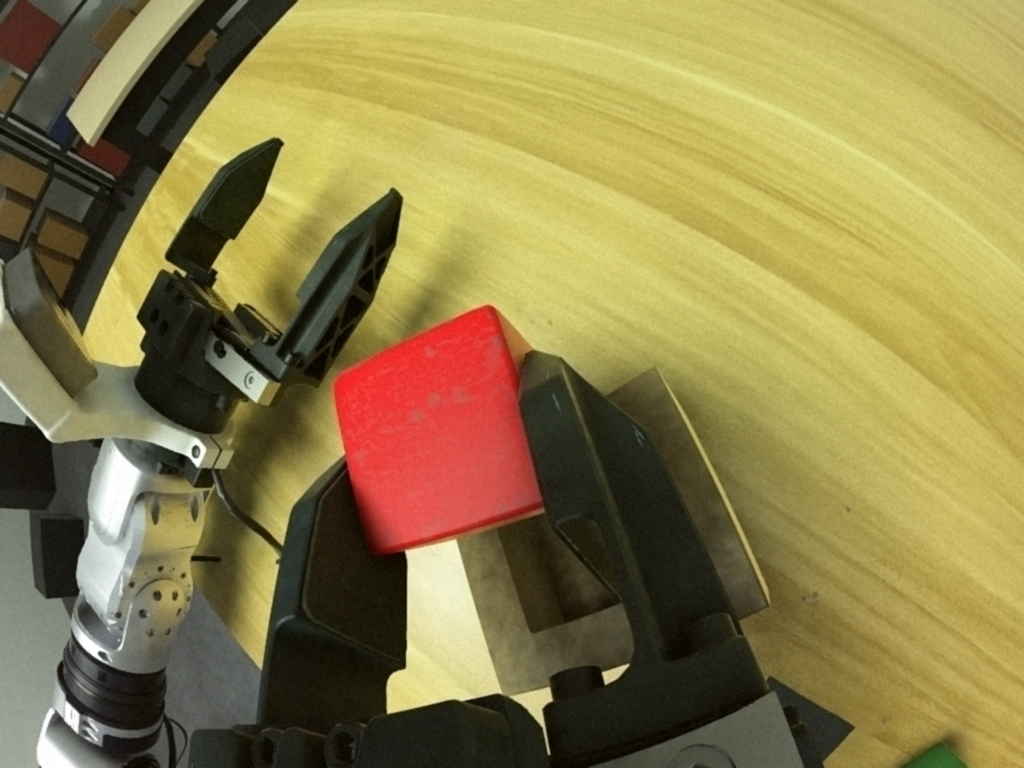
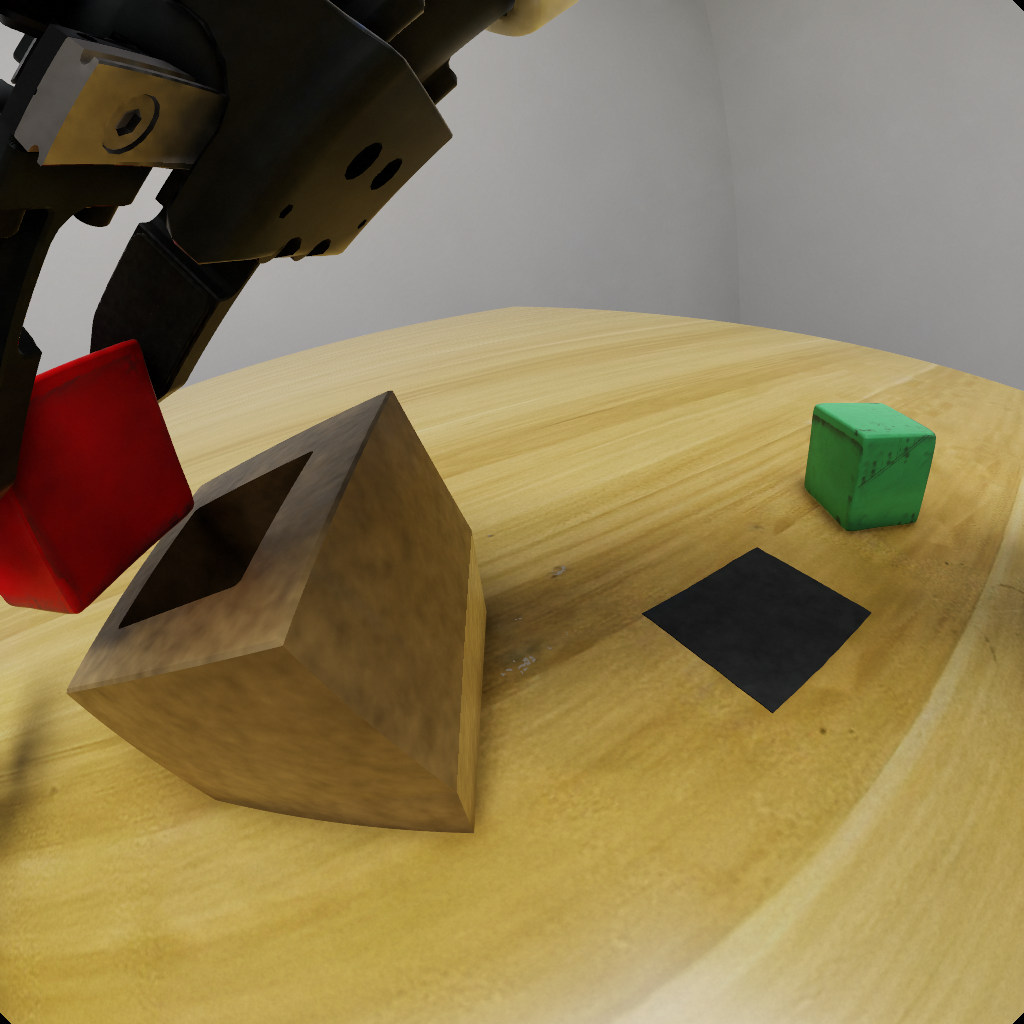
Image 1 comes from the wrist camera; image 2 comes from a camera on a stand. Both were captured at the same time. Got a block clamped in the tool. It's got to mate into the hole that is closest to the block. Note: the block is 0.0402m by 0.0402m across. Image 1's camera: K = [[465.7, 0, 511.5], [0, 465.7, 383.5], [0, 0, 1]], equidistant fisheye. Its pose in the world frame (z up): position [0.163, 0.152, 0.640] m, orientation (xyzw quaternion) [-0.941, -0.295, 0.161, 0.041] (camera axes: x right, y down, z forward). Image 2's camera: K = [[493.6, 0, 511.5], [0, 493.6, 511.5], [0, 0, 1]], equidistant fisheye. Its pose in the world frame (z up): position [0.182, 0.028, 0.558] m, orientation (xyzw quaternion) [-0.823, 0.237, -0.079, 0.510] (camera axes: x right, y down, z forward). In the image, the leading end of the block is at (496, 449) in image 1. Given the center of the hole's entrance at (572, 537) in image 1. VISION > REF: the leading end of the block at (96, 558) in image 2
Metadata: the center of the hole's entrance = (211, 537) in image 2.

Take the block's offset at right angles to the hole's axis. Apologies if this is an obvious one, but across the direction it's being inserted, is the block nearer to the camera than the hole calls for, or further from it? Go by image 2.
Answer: further
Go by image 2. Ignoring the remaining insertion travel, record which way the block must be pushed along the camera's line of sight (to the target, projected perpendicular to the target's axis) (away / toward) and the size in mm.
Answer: Toward, 18.4 mm
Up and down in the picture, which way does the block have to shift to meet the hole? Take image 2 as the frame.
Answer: Up
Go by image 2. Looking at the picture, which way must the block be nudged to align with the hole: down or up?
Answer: Up
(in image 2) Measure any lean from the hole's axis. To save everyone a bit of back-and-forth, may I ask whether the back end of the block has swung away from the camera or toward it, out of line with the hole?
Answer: Toward
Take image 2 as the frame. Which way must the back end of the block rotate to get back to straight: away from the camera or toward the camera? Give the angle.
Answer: Away from the camera, 5.5°
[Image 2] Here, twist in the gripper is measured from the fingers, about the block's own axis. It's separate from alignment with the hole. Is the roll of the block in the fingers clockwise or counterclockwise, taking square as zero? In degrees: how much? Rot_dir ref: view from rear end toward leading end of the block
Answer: 5.0 deg clockwise
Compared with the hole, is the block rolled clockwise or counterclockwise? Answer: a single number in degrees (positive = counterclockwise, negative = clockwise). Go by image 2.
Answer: -5.6
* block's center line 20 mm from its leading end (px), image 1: (466, 442)
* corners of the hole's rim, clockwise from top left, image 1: (487, 498), (612, 434), (675, 580), (530, 634)
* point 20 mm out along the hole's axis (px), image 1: (537, 534)
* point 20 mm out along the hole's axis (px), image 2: (152, 461)
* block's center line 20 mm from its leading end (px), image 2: (58, 477)
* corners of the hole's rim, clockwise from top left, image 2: (196, 509), (314, 449), (238, 584), (116, 630)
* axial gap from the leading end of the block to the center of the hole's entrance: 11.1 mm
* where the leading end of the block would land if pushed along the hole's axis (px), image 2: (127, 593)
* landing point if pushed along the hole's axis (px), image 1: (516, 457)
